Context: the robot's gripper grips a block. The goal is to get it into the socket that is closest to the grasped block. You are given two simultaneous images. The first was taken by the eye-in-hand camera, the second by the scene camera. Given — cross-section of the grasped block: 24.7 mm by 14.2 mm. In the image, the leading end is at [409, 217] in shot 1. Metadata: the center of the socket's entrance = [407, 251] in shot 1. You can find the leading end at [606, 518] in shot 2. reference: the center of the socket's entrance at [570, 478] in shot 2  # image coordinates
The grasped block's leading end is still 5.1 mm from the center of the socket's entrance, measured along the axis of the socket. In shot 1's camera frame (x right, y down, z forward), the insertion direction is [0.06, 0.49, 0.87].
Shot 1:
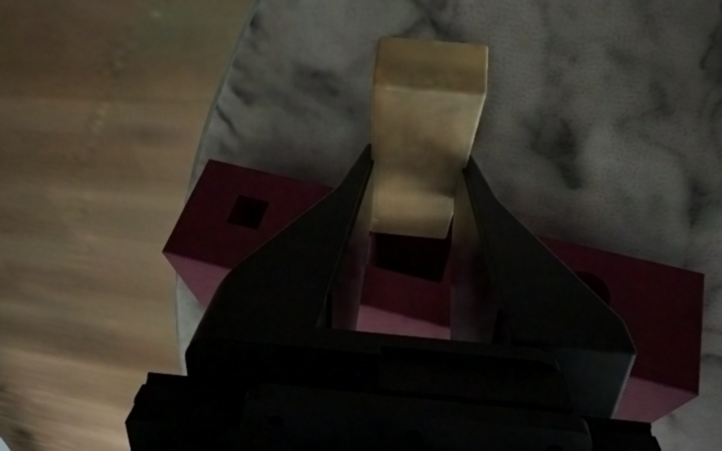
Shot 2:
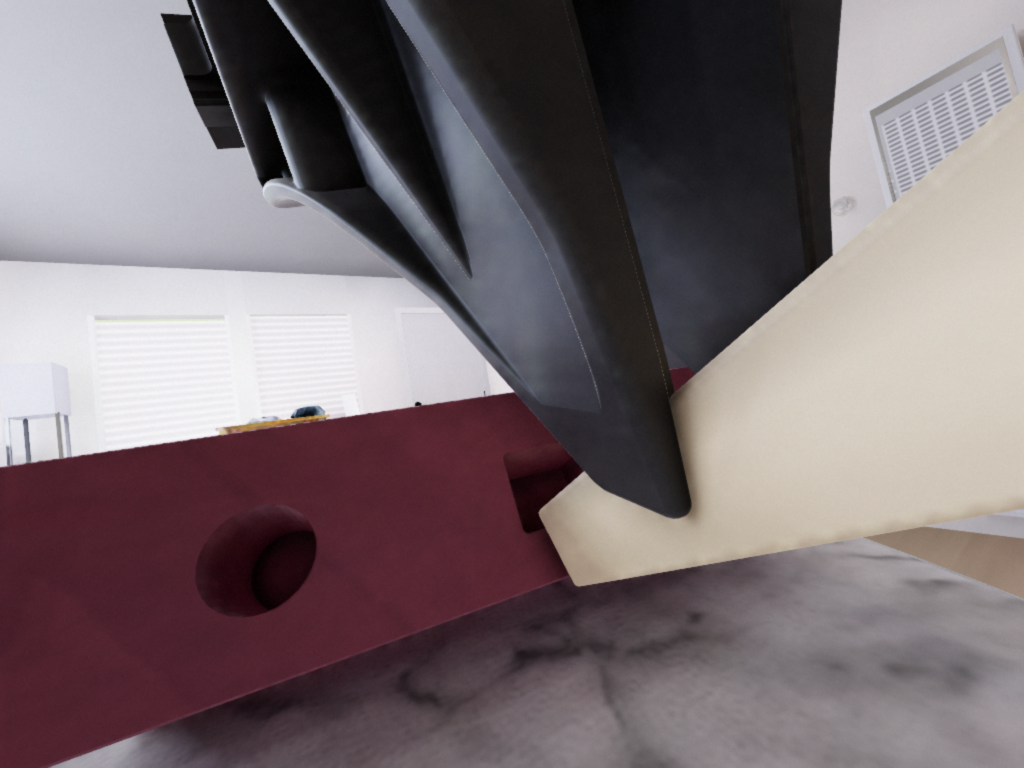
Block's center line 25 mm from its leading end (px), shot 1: [414, 179]
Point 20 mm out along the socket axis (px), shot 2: [618, 445]
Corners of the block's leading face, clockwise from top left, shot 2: [535, 512], [632, 460], [674, 524], [574, 589]
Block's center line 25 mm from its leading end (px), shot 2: [682, 480]
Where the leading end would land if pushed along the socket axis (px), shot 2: [594, 522]
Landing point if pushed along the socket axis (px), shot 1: [409, 224]
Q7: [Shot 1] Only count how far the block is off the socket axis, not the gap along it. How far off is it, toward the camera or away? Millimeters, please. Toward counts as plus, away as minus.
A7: -10 mm
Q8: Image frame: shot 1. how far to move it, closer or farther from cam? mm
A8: closer, 10 mm
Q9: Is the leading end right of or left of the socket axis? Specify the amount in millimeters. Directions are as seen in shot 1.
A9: 1 mm right
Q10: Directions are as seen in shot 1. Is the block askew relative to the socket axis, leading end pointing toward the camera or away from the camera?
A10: Away
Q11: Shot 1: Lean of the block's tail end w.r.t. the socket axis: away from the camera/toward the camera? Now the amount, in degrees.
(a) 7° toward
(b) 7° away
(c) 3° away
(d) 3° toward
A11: d
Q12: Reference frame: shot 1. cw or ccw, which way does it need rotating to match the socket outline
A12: cw
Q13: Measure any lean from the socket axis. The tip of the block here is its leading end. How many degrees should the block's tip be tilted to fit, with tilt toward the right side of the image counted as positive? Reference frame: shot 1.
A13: 3°
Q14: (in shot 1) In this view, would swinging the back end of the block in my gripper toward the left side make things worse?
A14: No
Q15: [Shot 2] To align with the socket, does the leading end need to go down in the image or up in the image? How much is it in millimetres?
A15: 10 mm up
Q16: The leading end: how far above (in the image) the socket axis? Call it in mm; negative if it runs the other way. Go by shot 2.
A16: -10
